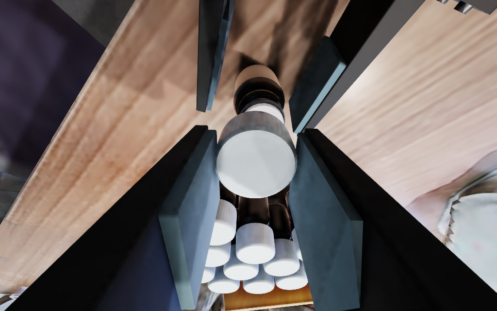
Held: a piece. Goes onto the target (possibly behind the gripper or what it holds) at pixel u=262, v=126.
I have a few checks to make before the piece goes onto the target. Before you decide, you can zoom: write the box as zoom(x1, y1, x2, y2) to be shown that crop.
zoom(180, 80, 310, 210)
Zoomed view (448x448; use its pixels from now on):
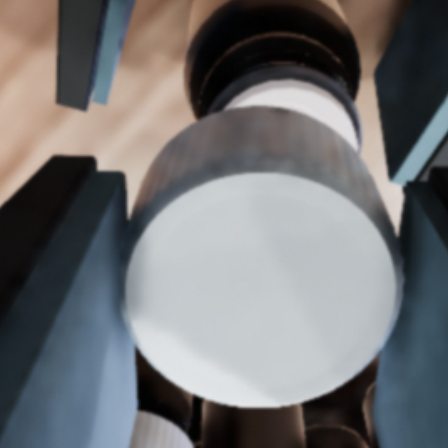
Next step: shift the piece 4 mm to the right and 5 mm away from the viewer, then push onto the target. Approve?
No. That move goes the wrong way. Swing the piece's tail end 9° away from the viewer, pivoting on its leading end. Shift the piece 4 mm to the right and 5 mm toward the viewer. Then slide it straight on.
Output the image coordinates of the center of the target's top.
(283, 159)
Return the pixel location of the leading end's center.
(257, 225)
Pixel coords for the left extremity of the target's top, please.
(209, 167)
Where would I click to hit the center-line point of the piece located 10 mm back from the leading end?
(258, 268)
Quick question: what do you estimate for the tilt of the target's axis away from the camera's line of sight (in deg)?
29
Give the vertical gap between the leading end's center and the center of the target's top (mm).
6
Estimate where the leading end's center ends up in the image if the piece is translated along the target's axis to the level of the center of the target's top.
(255, 198)
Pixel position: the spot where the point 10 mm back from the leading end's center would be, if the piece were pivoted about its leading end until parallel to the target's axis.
(261, 281)
